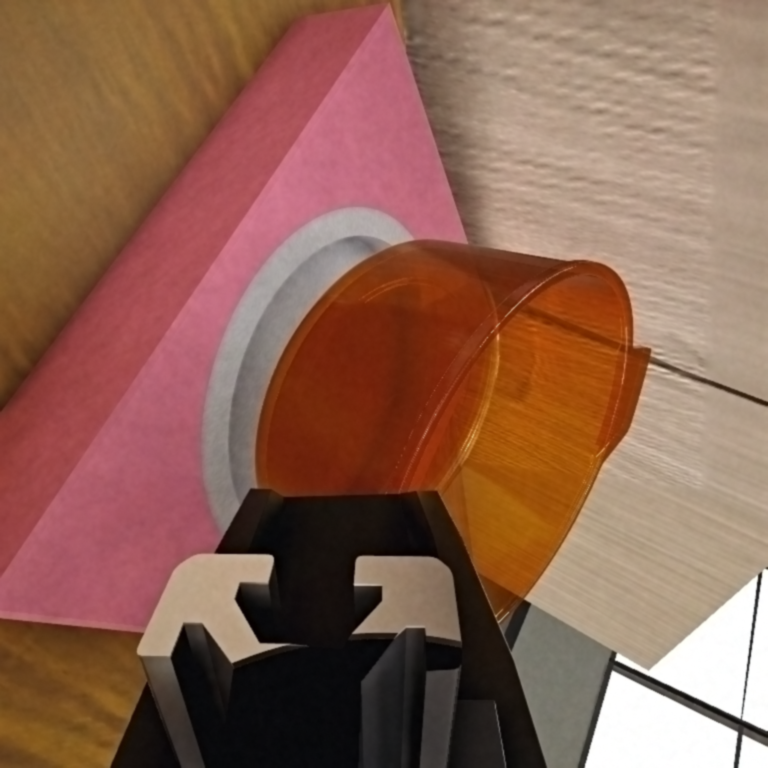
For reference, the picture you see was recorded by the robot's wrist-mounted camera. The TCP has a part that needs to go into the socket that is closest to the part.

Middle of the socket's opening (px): [351, 396]
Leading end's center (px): [393, 406]
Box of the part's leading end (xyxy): [250, 240, 489, 551]
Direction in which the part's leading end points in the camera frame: [-0.70, -0.34, 0.63]
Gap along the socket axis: 17 mm
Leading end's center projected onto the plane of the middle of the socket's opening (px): [339, 389]
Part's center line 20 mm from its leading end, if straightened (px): [467, 428]
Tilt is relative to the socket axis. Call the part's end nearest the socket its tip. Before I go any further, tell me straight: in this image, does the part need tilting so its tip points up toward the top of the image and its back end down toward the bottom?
No
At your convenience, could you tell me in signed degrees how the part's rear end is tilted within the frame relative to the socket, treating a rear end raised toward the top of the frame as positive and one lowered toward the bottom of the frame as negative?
-8°
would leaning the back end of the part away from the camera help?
yes
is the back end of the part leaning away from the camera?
no
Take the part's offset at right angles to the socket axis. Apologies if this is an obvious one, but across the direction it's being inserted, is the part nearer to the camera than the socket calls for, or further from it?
nearer
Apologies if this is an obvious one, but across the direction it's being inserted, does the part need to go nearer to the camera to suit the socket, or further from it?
further
